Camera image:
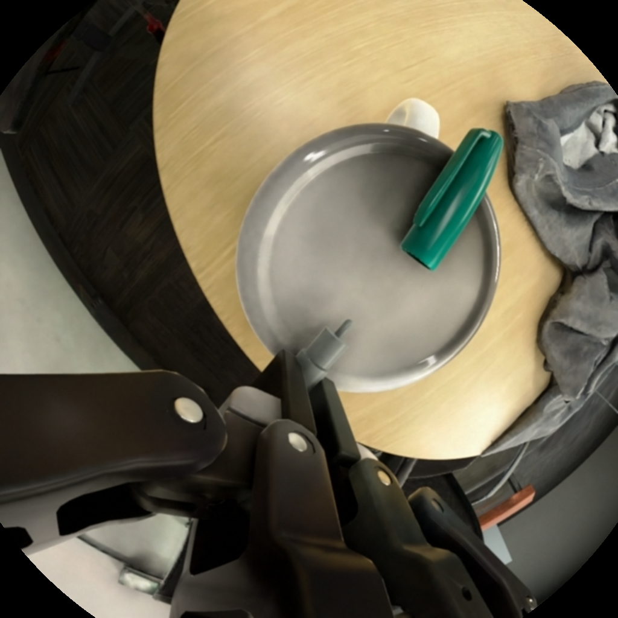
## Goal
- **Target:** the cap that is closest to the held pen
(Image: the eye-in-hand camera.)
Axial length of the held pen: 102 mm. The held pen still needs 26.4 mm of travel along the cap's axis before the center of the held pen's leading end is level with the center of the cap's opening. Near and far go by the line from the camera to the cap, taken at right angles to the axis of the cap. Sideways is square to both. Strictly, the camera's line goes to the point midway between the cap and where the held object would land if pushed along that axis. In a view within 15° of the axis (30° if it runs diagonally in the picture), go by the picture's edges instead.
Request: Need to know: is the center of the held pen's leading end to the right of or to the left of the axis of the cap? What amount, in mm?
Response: Left, 4.8 mm
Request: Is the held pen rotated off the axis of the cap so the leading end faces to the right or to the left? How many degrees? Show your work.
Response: Leading end at [351, 320]
20 mm back along its center line: [310, 367]
If it were straight, that would be at [315, 366]
The difference has a component of 3.4 px to the left
At about 3.06 px/mm, that's 3.4 / 3.06 = 1.1 mm
Its rear end leans asin(1.1 / 20) = 3° that way, so its leading end points to the right
So: Right, 3°
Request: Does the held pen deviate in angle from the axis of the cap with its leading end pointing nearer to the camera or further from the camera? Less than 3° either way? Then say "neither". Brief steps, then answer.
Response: If it were straight, the held pen would be seen about 105° from end-on
It's seen about 94° from end-on
Its rear end leans 105 - 94 = 11° nearer to the camera, so its leading end points further from the camera
So: Further
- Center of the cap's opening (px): [416, 258]
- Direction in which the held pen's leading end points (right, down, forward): [0.63, -0.76, -0.15]
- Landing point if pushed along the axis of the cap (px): [403, 249]
